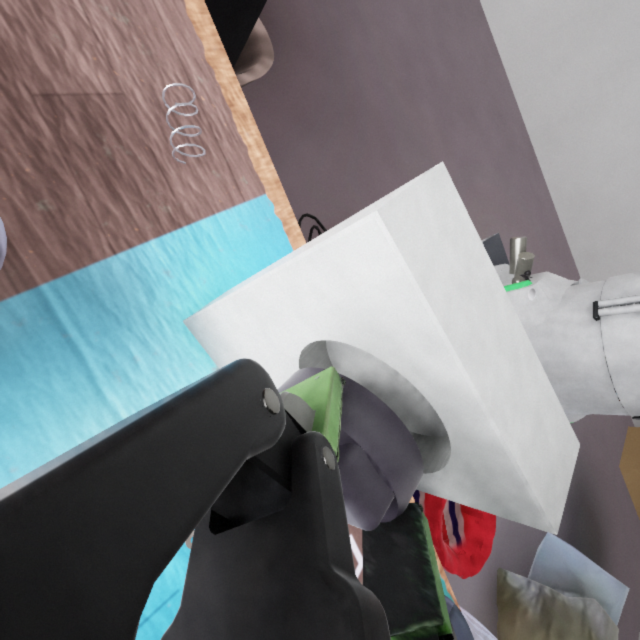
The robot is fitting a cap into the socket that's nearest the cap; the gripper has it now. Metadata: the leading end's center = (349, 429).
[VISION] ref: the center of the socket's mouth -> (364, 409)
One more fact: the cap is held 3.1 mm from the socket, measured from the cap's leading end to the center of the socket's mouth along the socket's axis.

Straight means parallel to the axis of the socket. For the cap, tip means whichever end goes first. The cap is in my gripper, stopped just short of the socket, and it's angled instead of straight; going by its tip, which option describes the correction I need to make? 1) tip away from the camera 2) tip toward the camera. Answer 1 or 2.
2
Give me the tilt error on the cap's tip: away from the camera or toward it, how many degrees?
Away from the camera, 4°
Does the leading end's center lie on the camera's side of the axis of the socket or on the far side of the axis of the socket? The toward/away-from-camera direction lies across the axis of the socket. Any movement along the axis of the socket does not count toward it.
far side
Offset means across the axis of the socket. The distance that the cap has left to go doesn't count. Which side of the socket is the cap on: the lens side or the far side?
the far side
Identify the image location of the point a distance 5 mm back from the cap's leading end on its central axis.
(342, 438)
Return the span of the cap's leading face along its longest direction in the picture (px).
165 px
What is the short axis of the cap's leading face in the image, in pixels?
74 px
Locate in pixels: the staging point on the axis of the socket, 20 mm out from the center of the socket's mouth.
(331, 452)
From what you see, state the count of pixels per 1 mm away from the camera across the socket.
1.3
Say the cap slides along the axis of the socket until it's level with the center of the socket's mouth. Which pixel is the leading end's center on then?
(353, 423)
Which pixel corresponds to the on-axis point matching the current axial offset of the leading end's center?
(360, 415)
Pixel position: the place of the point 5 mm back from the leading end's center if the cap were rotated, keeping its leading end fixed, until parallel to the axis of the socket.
(341, 438)
